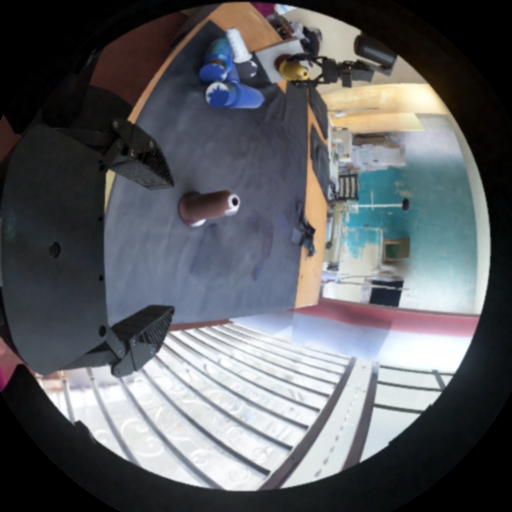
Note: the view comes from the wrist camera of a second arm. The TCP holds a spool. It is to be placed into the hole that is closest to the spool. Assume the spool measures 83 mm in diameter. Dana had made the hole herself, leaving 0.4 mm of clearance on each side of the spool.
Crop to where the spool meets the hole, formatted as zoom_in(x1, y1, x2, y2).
zoom_in(230, 50, 330, 150)
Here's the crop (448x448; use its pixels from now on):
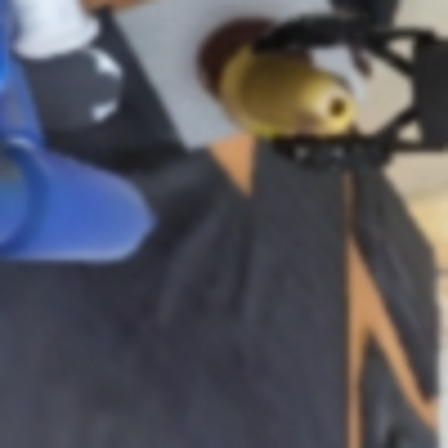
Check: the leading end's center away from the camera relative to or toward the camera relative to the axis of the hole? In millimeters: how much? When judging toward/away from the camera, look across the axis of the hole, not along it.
Hard to tell from this view: somewhere between 3.0 mm away and 21.0 mm away. I'd look again from closer, or from another side.
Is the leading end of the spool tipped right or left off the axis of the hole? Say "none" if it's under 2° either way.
Left
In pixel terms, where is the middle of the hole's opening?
(255, 66)
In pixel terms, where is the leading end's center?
(266, 88)
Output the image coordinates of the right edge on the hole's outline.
(307, 56)
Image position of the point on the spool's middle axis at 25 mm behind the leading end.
(284, 93)
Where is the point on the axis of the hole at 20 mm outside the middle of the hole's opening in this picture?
(257, 72)
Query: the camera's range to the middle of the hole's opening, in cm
81.3 cm
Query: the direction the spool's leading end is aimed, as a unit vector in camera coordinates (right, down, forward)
[-0.42, -0.78, 0.46]
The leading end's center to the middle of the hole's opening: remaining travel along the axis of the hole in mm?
Hard to tell from this far: about 22 to 104 mm. A closer look would help.
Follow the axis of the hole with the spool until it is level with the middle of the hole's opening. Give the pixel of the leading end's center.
(262, 77)
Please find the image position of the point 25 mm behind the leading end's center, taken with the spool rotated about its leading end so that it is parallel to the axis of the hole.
(269, 98)
